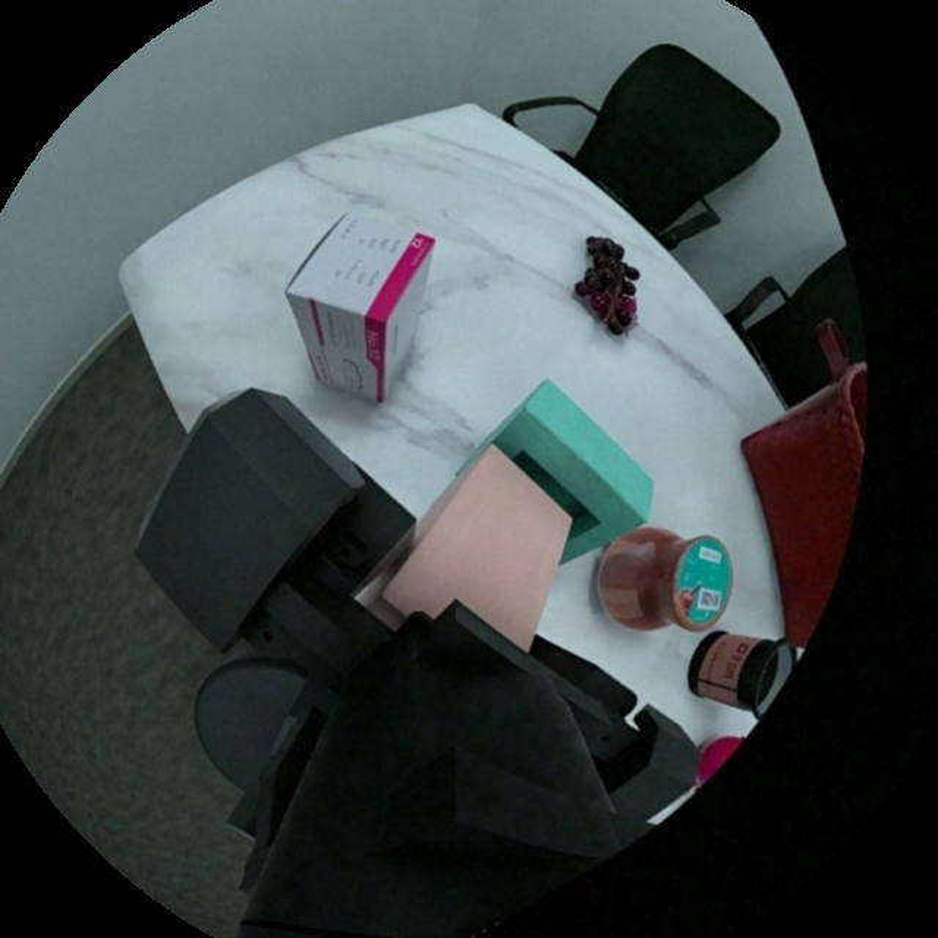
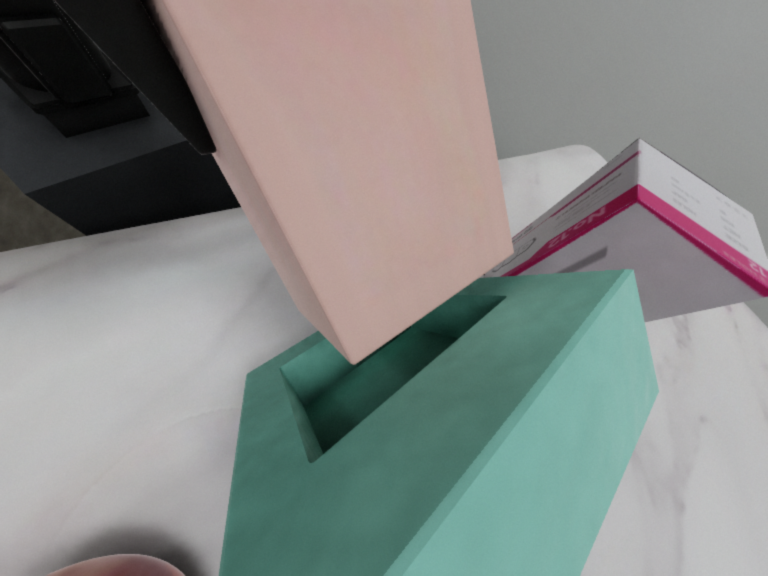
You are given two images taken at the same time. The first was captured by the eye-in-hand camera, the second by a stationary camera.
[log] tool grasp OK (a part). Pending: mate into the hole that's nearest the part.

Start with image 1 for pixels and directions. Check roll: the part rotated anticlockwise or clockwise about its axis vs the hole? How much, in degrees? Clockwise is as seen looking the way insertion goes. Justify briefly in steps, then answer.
Across its leading end, its midline runs from (461,472) to (538,541)
Matched to the hole, that would run from (461,473) to (539,540)
So it's rolled about 2° clockwise
Answer: 2 degrees clockwise

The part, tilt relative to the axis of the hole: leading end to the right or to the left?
Left

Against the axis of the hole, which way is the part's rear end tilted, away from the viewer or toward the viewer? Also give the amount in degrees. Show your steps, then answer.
If it were straight, the part would be seen about 50° from end-on
It's seen about 43° from end-on
Its rear end leans 50 - 43 = 7° toward the viewer, so its leading end points away from the viewer
Answer: 7 degrees toward

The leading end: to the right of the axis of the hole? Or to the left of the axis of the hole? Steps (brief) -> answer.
Leading end at (501,508), hole at (531,510)
Gap along the axis ≈ 11.2 mm
Pushed straight in, it lands at (509,495)
Its miss has a component of 27.1 px to the left
Scale that way ≈ 1.7 px/mm
Offset = 27.1 / 1.7 = 15.9 mm
Answer: Left
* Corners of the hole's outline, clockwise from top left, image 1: (468,498), (522,449), (603,523), (538,557)
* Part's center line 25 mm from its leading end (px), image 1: (485,537)
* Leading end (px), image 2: (390,286)
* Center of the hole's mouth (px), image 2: (374,337)
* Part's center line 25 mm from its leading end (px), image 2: (365,220)
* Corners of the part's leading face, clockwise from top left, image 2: (299,311), (406,253), (515,253), (352,369)
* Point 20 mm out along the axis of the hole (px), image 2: (347,284)
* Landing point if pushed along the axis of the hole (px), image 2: (403,313)

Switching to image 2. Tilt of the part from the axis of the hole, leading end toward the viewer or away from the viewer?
Away

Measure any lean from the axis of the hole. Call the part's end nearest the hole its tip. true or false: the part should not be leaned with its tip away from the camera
true

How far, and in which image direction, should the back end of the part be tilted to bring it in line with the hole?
3° to the left

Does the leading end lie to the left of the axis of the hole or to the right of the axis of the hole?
Right

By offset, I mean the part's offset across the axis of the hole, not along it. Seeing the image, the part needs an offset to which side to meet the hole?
The left

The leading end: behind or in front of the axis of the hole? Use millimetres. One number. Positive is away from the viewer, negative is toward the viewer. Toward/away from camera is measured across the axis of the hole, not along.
9.4

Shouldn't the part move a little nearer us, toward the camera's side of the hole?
Yes
